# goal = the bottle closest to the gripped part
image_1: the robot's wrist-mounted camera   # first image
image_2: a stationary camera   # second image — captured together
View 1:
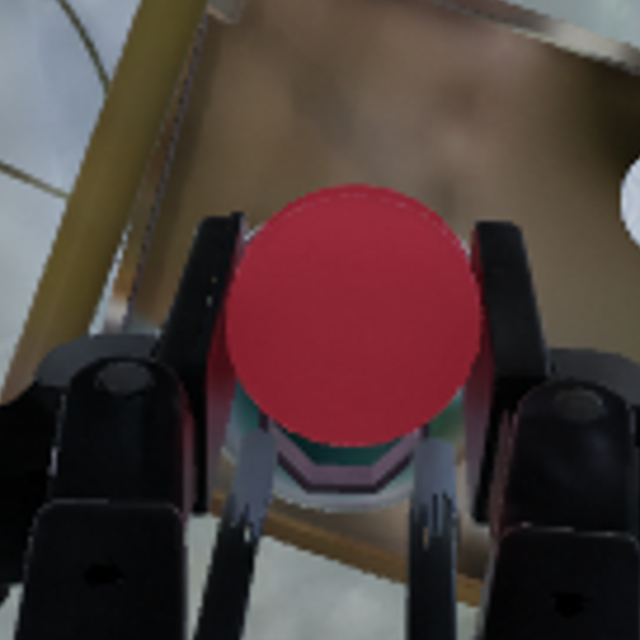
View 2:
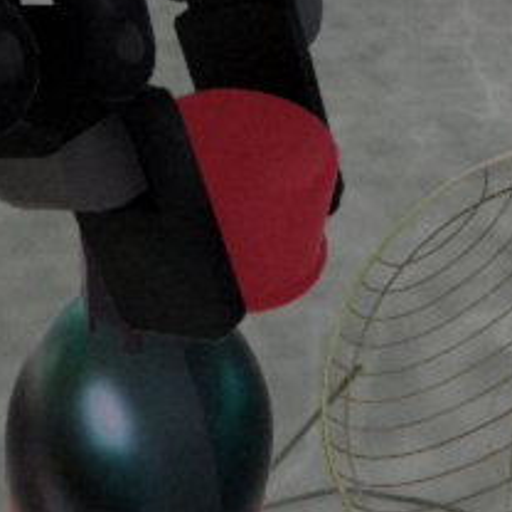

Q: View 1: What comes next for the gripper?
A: Move the gripped part 1.2 mm left and 16.0 mm toward the bottom of the picture. Then slide it straight on.
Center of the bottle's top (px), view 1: x=345, y=412
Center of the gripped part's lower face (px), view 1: x=354, y=306
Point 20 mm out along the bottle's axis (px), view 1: x=342, y=443
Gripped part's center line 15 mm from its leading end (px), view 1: x=353, y=318
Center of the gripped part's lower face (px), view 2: x=228, y=242
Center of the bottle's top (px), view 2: x=149, y=237
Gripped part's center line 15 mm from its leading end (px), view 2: x=237, y=170
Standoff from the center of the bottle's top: 7.6 mm
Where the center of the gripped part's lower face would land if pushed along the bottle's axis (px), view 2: x=224, y=275
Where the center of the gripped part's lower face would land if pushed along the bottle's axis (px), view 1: x=355, y=301
